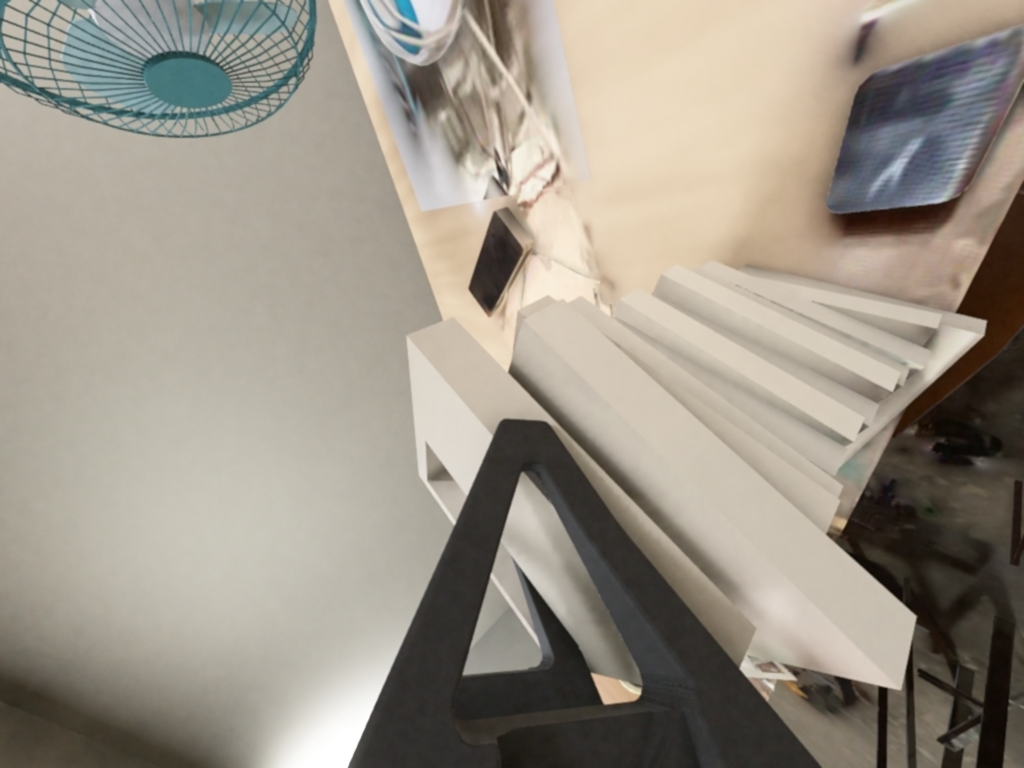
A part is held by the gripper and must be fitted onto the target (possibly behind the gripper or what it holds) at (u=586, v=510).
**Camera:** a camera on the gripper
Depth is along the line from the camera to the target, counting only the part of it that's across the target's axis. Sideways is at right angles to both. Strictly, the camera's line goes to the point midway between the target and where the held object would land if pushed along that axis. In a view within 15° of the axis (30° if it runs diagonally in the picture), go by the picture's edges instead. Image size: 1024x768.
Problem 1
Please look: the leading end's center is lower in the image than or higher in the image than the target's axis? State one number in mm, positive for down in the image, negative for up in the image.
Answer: -19.4
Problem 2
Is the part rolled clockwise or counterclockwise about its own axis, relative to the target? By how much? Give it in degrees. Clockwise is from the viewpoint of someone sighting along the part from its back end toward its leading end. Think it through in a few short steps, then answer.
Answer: Across its leading end, its midline runs from (447, 408) to (630, 630)
Matched to the target, that would run from (448, 404) to (625, 630)
So it's rolled about 4° counterclockwise
Answer: Counterclockwise, 4°
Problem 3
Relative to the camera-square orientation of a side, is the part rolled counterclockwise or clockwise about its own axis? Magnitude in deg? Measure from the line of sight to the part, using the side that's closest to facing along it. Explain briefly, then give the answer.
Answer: Across its leading end, its midline runs from (447, 408) to (630, 630)
Square to the camera, that would run from (448, 402) to (623, 629)
So it's rolled about 5° counterclockwise
Answer: Counterclockwise, 5°
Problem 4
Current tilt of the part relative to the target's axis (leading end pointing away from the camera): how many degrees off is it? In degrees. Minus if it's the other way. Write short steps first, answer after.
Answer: Leading end at (525, 502)
10 mm back along its center line: (508, 517)
If it were straight, that would be at (508, 517)
The difference has a component of 0.5 px closer to the camera
At about 0.6 px/mm, that's 0.5 / 0.6 = 0.8 mm
Its back end leans asin(0.8 / 10) = 5° that way, so its leading end points farther from the camera
Answer: 5
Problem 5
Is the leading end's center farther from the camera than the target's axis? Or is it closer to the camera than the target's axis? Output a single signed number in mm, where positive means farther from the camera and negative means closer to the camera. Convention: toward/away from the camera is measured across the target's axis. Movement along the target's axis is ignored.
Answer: 8.9
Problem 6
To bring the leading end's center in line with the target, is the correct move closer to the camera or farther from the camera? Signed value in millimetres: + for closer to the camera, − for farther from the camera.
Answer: 8.9
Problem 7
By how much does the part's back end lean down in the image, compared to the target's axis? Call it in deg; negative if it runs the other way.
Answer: -1
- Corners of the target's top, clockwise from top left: (522, 318), (904, 692), (625, 627), (483, 451)
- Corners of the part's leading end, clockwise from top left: (453, 316), (756, 628), (575, 631), (444, 458)
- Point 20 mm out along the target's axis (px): (553, 544)
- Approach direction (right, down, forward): [0.74, -0.49, 0.46]
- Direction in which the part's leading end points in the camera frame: [0.74, -0.43, 0.52]
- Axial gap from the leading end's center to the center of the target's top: 15.1 mm
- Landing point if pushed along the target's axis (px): (549, 480)
